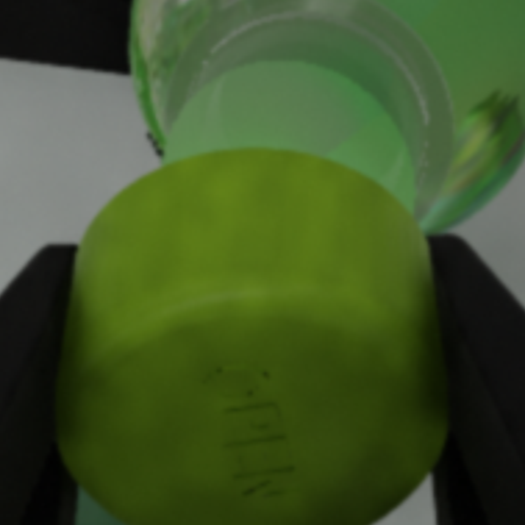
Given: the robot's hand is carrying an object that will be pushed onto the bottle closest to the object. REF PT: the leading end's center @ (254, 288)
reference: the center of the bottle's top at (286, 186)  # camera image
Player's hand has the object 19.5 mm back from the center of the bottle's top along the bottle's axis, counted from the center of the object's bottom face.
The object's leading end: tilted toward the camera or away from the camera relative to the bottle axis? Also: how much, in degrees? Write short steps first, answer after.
Leading end at (254, 288)
10 mm back along its center line: (252, 393)
If it were straight, that would be at (231, 354)
The difference has a component of 34.7 px away from the camera
At about 12.32 px/mm, that's 34.7 / 12.32 = 2.8 mm
Its tail end leans asin(2.8 / 10) = 16° that way, so its leading end points toward the camera
So: Toward, 16 deg

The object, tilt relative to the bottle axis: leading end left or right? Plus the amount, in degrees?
Left, 15 deg

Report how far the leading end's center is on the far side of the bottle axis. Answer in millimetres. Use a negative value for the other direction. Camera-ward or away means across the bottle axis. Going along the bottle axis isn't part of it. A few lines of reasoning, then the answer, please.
Leading end at (254, 288), bottle at (286, 186)
Gap along the axis ≈ 19.5 mm
Pushed straight on, it lands at (287, 189)
Its miss has a component of 2.8 px away from the camera
Scale that way ≈ 9.6 px/mm
Offset = 2.8 / 9.6 = 0.3 mm
So: 0.3

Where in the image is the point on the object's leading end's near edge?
(315, 155)

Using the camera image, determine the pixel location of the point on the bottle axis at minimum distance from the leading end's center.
(252, 283)
